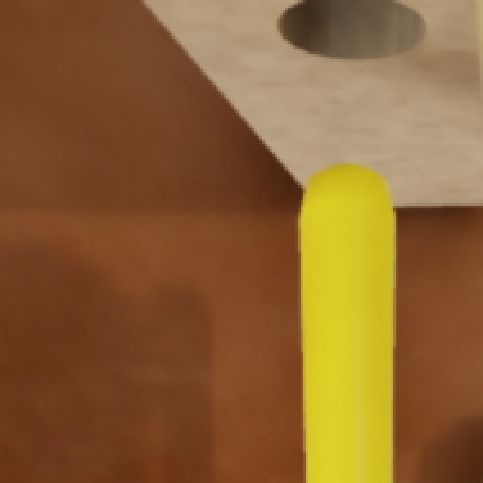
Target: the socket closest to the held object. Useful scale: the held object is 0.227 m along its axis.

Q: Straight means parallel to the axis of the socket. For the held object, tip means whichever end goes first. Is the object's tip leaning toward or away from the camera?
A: It's leaning away from the camera.
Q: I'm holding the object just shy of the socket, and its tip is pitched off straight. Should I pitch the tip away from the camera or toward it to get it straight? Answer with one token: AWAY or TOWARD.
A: TOWARD
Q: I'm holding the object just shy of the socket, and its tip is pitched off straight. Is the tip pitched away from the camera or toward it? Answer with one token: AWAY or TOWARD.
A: AWAY
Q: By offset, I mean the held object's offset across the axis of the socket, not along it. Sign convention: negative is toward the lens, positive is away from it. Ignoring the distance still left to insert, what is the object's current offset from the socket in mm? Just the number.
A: 2.1
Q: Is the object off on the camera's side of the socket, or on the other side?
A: the other side
